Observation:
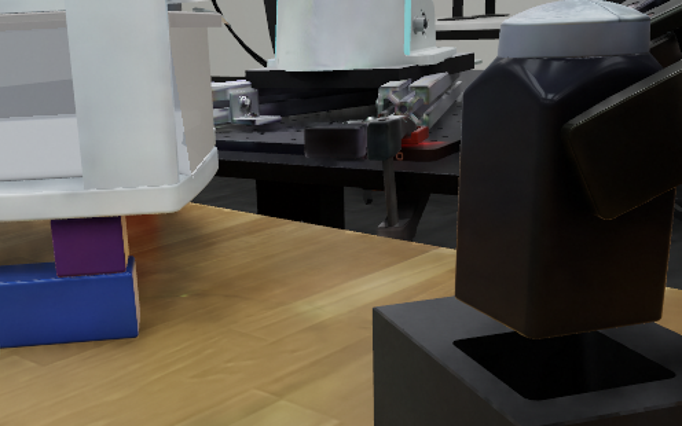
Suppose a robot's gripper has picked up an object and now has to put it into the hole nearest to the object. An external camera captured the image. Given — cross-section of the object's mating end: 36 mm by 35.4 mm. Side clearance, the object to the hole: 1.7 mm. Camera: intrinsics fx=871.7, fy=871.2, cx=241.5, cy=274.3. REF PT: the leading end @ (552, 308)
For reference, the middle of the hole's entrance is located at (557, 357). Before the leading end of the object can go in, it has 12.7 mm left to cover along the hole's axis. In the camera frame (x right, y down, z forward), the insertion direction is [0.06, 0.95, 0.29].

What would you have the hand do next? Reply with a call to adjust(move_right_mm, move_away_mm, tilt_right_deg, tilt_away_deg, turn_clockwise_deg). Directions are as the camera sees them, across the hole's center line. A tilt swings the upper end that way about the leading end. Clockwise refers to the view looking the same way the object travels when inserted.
adjust(1.7, 0.2, -1, -1, 3)

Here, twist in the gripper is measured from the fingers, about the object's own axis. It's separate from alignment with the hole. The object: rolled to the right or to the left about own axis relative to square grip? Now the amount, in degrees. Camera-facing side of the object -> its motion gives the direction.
Right, 13°

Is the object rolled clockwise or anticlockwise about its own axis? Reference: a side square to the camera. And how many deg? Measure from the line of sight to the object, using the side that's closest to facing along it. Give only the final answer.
Anticlockwise, 36°
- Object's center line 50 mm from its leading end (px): (565, 97)
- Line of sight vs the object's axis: 72°
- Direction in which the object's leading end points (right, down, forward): [0.04, 0.96, 0.27]
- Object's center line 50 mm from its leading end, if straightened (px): (563, 98)
